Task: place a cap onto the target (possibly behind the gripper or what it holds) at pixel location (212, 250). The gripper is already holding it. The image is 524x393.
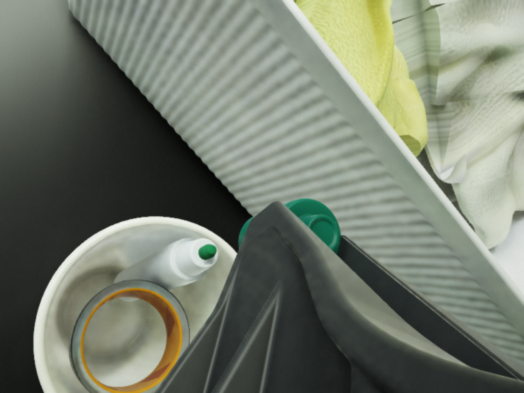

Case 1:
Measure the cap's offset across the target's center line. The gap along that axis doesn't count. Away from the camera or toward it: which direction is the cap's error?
Away from the camera.
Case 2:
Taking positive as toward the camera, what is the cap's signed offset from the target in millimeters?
-2 mm
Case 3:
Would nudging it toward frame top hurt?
No
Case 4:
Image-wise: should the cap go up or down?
Up
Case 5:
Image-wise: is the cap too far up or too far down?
Too far down
